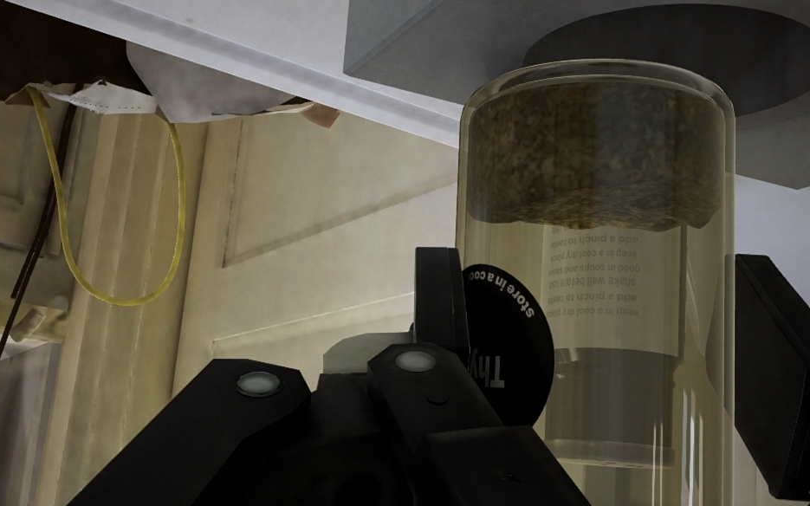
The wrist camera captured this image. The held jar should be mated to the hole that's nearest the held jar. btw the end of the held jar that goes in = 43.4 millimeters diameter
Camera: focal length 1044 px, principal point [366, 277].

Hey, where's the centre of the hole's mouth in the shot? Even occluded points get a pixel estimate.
[670, 71]
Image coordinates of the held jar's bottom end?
[594, 94]
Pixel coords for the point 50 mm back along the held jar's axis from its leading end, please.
[587, 404]
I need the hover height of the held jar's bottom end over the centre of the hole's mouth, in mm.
3 mm
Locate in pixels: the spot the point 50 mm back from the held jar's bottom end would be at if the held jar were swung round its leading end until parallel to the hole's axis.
[582, 403]
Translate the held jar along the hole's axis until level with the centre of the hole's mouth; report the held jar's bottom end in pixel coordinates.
[595, 78]
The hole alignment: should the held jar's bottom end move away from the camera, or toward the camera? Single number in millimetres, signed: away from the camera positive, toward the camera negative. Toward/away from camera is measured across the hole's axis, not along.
-2
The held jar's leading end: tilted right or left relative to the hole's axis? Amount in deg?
left, 0.8°
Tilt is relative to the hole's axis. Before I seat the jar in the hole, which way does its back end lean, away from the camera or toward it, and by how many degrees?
Away from the camera, by 4.3 degrees.
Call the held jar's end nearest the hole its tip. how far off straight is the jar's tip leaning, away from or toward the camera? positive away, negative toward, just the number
-4.3°
